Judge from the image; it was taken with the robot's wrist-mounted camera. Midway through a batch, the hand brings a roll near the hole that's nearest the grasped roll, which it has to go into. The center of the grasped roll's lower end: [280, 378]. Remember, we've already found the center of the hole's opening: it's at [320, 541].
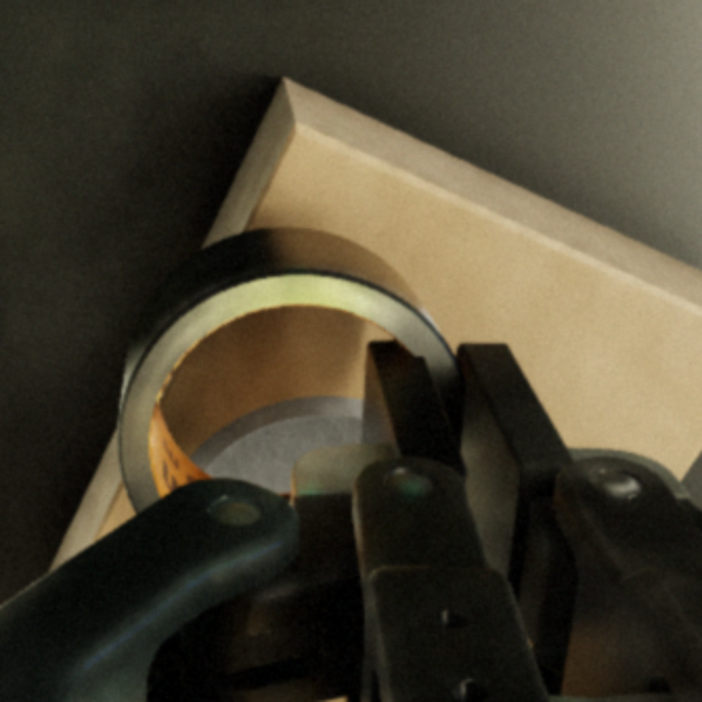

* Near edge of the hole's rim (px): [302, 416]
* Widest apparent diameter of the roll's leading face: 313 px
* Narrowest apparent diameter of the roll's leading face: 290 px
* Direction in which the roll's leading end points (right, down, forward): [0.00, -0.33, 0.94]
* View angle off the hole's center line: 32 deg
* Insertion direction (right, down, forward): [-0.01, -0.42, 0.91]
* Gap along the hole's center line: 13 mm
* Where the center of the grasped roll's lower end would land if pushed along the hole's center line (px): [276, 344]
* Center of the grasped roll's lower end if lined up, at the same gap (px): [326, 584]
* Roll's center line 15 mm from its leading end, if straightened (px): [286, 423]
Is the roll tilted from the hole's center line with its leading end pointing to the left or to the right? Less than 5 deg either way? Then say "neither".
neither
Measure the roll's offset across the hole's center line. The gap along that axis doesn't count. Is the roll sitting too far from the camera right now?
No
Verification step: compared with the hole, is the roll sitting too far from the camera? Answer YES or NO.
NO
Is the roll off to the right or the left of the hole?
It's off to the left.
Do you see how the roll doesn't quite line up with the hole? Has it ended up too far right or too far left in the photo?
It's ended up too far left.
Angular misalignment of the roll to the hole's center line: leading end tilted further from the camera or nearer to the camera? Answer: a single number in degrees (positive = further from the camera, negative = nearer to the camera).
+5
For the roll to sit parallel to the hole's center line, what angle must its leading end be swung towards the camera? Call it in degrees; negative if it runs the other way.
+5
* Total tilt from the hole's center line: 5 deg
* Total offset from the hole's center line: 38 mm
